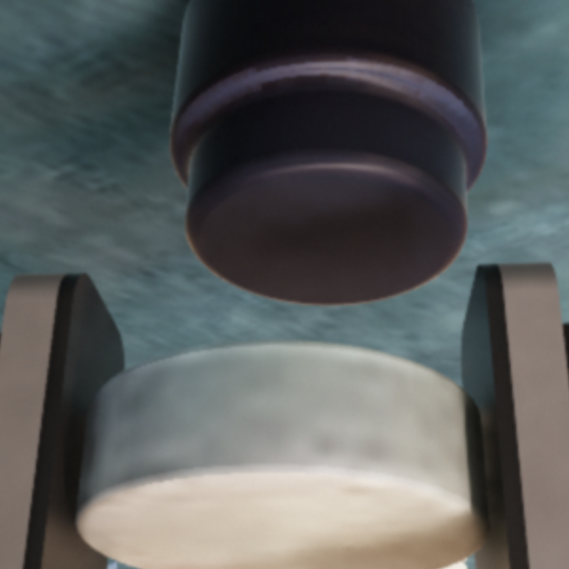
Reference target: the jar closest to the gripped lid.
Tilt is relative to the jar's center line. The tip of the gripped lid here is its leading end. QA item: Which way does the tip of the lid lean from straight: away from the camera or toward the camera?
The tip leans 2.7° away from the camera.
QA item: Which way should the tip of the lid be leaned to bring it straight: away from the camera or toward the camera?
The tip should be leaned 2.7° toward the camera.
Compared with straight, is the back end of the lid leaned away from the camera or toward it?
Toward the camera
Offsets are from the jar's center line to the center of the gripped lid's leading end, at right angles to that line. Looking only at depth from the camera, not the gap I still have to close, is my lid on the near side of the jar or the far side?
It's on the near side.
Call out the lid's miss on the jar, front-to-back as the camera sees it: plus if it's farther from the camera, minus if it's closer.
-8.6 mm
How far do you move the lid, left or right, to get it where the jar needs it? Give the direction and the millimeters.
3.8 mm right
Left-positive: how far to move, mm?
-3.8 mm
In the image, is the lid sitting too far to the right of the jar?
No
